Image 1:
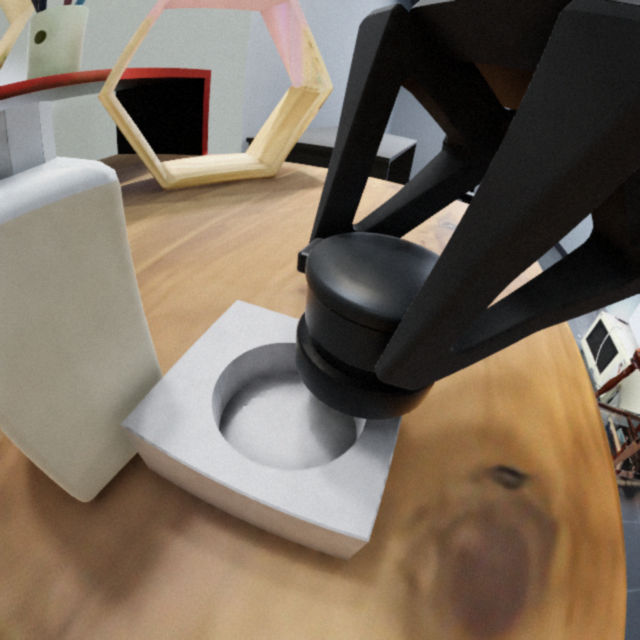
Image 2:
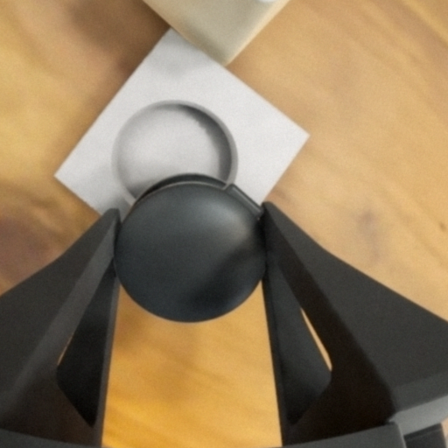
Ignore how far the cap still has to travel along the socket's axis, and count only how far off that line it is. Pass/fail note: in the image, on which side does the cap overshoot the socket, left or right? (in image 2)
Right

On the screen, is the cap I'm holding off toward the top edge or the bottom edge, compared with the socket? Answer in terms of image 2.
bottom

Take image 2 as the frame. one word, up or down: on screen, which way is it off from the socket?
down
